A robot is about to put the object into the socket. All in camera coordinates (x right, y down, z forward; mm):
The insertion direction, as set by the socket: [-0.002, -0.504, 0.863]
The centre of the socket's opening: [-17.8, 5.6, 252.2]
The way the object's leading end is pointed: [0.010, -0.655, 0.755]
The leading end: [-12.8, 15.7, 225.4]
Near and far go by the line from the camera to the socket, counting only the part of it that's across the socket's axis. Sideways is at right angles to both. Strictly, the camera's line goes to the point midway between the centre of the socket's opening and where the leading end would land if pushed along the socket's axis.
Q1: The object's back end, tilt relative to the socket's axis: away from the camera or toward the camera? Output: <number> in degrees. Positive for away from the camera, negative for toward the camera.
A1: +11
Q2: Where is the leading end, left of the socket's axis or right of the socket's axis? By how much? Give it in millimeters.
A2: Right, 4.4 mm
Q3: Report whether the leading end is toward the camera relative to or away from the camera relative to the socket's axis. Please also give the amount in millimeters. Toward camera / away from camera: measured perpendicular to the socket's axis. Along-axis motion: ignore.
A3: Toward, 5.3 mm
